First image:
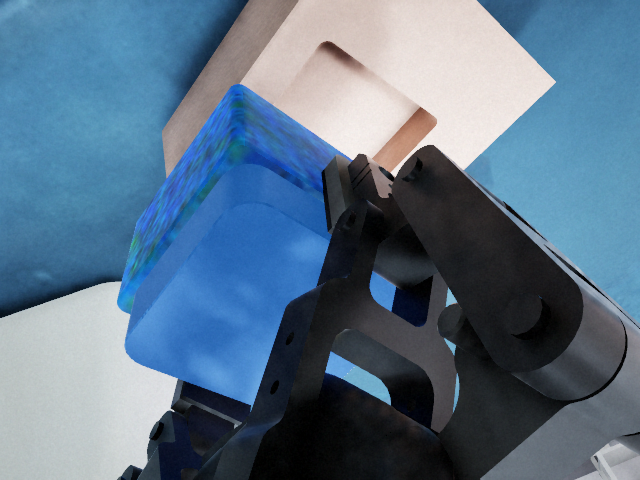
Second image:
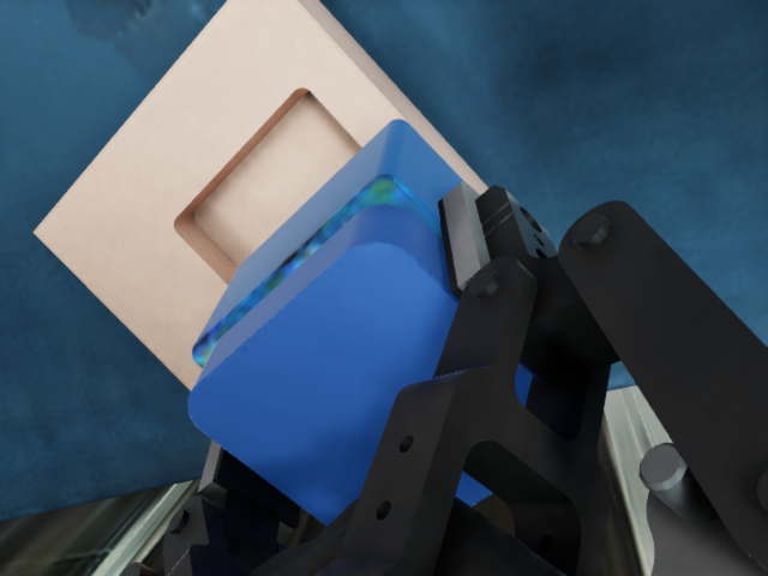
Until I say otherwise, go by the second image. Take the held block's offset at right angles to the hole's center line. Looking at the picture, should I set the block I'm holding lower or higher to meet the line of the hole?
higher
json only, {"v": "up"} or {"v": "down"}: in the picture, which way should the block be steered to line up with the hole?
{"v": "up"}
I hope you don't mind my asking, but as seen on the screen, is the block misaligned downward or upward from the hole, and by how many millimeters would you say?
Downward, 5.0 mm
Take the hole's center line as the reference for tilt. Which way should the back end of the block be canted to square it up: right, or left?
It should be canted left.
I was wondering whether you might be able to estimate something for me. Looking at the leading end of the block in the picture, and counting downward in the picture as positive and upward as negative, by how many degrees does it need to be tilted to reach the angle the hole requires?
+11°
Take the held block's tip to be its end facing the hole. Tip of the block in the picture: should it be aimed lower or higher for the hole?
lower
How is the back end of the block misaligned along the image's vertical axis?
Tilted down
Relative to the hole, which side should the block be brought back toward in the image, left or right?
Left
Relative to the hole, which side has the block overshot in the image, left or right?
Right
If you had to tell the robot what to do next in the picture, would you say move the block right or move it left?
I'd say move it left.
